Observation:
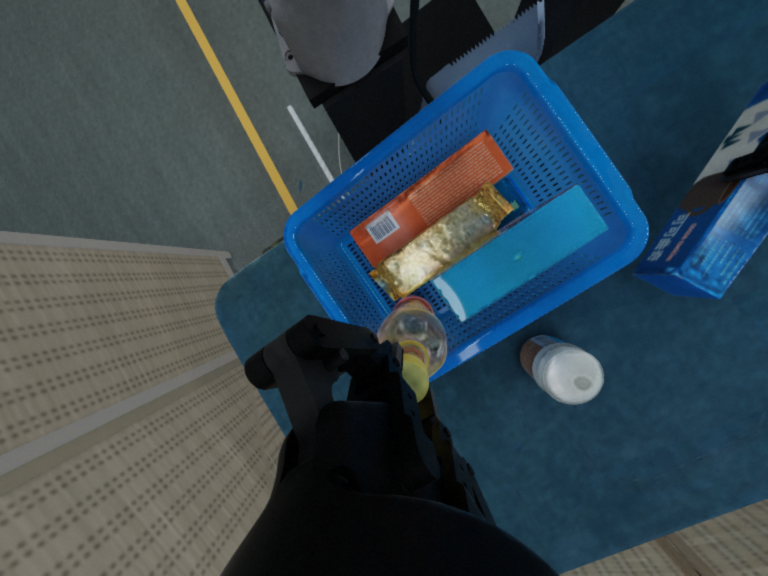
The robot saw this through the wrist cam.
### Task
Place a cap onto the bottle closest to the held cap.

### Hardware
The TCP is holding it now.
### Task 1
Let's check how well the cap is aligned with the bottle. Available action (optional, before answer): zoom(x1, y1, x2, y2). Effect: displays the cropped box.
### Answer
zoom(360, 310, 460, 410)
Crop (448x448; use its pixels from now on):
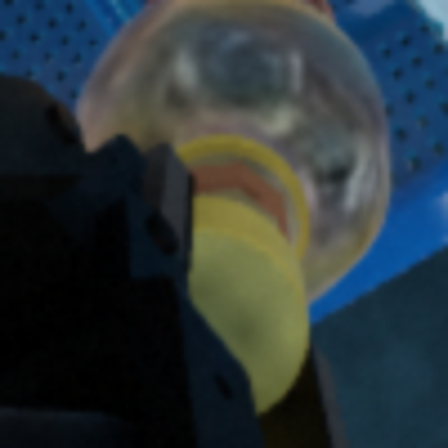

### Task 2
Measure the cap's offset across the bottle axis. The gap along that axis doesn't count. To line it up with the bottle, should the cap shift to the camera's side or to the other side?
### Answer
the other side

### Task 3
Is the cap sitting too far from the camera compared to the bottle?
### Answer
No
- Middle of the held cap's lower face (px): x=206, y=287
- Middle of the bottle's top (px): x=223, y=248
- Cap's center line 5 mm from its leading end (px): x=204, y=302
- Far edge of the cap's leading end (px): x=198, y=378
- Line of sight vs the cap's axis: 25°
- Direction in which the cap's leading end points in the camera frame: [0.13, -0.11, 0.99]
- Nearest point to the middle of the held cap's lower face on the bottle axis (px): x=219, y=299
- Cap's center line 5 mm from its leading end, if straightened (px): x=204, y=301
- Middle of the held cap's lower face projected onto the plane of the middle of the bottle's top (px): x=211, y=237
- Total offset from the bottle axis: 2.7 mm
